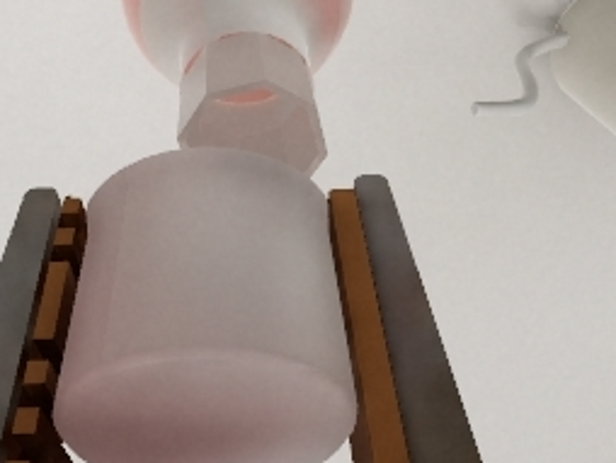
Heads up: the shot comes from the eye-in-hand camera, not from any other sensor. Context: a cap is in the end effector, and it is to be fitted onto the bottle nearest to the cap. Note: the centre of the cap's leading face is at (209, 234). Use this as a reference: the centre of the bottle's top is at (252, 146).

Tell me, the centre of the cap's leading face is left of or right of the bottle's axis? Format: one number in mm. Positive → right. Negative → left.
-6.8
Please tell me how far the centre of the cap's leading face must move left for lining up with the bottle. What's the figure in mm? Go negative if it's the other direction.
-6.8
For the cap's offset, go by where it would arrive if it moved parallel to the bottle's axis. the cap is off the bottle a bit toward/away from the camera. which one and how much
toward, 2.4 mm
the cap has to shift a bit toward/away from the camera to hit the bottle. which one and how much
away, 2.4 mm
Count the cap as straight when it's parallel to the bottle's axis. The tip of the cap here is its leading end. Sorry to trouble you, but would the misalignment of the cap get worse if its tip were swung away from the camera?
No
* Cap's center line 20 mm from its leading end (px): (206, 406)
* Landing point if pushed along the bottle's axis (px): (209, 136)
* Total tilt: 12°
